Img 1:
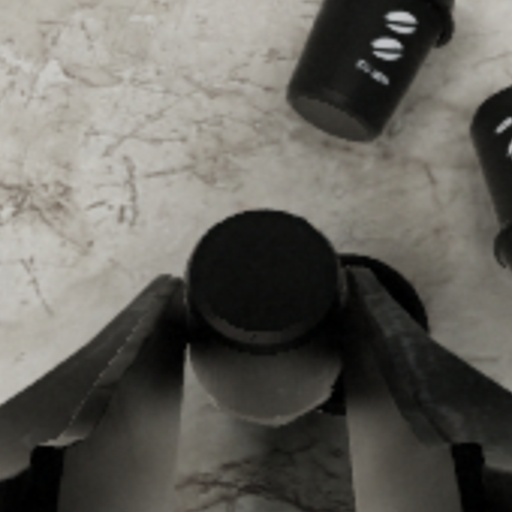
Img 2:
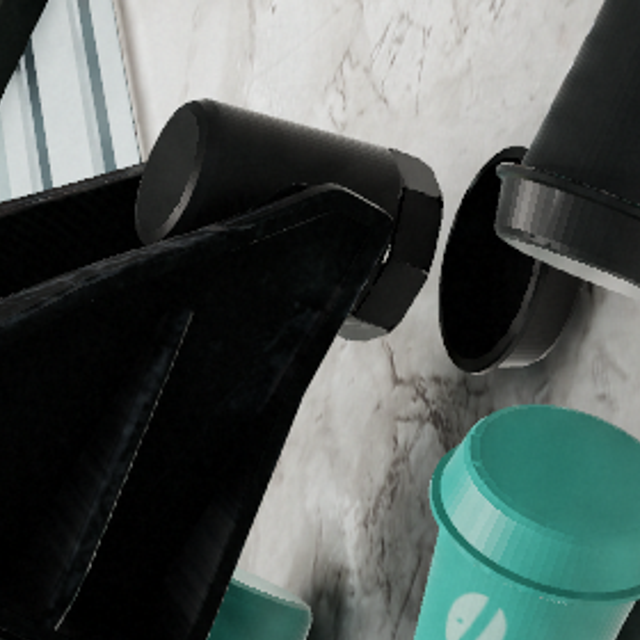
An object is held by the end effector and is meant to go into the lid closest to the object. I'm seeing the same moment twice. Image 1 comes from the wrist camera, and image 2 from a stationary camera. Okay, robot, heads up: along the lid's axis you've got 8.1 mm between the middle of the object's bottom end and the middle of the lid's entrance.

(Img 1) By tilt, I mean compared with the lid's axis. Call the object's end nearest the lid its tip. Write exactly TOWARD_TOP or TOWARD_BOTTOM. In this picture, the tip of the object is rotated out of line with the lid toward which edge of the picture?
TOWARD_BOTTOM
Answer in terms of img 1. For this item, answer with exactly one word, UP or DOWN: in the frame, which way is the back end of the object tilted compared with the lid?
UP
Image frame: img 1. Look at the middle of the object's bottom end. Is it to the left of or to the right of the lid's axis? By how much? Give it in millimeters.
Left, 17.2 mm
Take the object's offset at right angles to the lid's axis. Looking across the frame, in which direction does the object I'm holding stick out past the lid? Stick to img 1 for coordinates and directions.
To the left.
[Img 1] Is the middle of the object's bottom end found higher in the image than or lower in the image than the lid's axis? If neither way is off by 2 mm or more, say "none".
Lower
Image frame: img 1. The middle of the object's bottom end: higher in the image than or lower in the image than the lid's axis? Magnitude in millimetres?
Lower, 6.9 mm
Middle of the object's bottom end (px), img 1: [267, 354]
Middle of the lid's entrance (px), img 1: [347, 331]
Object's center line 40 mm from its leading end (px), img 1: [263, 274]
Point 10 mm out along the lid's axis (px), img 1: [351, 319]
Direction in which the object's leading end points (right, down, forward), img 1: [-0.02, 0.44, 0.90]
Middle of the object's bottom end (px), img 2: [394, 252]
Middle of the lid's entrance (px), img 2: [489, 258]
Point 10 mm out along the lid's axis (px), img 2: [433, 244]
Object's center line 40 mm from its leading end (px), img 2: [173, 172]
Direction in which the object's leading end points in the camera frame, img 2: [0.84, 0.30, 0.46]
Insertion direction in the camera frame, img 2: [0.87, 0.21, 0.44]
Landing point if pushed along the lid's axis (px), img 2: [439, 263]
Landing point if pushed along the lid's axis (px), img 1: [268, 362]
